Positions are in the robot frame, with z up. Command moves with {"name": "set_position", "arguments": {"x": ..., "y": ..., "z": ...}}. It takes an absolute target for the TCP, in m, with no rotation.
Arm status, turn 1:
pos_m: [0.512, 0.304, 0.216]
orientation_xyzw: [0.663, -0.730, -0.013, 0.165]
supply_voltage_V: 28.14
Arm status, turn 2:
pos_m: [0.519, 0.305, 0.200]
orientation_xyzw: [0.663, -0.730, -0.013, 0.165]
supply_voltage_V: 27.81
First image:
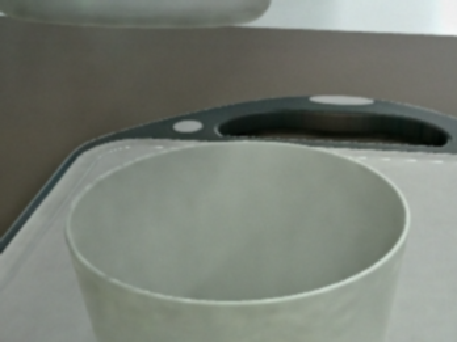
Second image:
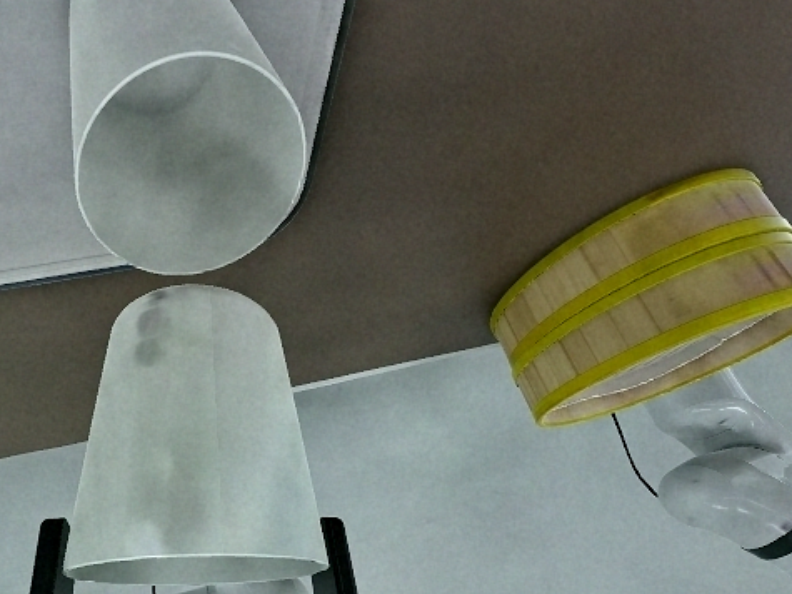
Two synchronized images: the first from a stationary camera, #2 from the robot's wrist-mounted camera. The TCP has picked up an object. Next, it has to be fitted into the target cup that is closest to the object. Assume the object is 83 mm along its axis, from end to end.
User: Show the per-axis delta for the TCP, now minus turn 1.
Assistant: [0.007, 0.001, -0.016]
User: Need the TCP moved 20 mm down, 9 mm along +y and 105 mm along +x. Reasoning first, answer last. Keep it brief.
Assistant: Now at [0.519, 0.305, 0.200]
Move by [0.105, 0.009, -0.020]
x: 0.519 + 0.105 = 0.624
y: 0.305 + 0.009 = 0.314
z: 0.200 - 0.020 = 0.180
=> {"name": "set_position", "arguments": {"x": 0.624, "y": 0.314, "z": 0.180}}
